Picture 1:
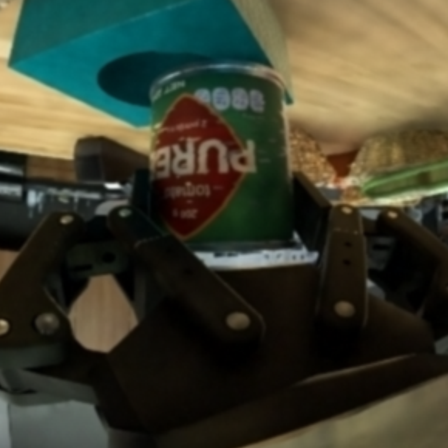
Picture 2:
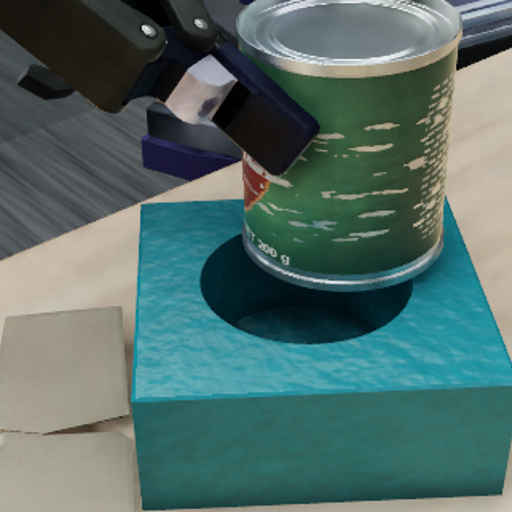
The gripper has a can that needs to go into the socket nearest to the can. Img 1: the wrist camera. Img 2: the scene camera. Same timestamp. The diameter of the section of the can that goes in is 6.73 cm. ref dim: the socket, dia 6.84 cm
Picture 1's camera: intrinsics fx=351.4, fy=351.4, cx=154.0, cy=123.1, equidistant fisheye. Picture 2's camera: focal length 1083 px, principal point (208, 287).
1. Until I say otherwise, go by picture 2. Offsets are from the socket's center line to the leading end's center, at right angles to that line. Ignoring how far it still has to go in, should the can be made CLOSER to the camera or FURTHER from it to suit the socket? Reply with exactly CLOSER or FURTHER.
CLOSER

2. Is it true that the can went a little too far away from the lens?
Yes

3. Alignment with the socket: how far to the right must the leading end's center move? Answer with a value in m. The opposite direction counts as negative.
-0.0115

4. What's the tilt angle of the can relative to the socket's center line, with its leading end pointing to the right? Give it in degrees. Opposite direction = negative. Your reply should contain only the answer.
1

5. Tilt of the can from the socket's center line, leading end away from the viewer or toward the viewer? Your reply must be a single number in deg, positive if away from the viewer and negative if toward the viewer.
-1
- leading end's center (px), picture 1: (217, 91)
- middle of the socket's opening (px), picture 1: (166, 84)
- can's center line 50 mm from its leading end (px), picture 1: (220, 193)
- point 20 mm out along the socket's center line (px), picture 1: (165, 123)
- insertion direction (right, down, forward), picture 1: [0.03, -0.95, 0.30]
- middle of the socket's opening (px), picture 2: (305, 278)
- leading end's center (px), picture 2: (341, 235)
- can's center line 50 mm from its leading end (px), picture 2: (345, 99)
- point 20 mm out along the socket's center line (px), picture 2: (306, 225)
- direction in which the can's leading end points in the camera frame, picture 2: [0.05, 0.82, 0.57]
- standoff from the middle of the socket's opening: 0.0021 m
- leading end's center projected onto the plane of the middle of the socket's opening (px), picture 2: (341, 240)
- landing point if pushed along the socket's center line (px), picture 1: (217, 87)

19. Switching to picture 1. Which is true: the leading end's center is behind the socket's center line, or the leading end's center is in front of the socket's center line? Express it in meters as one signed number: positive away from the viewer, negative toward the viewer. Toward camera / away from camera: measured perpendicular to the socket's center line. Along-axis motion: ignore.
0.0036
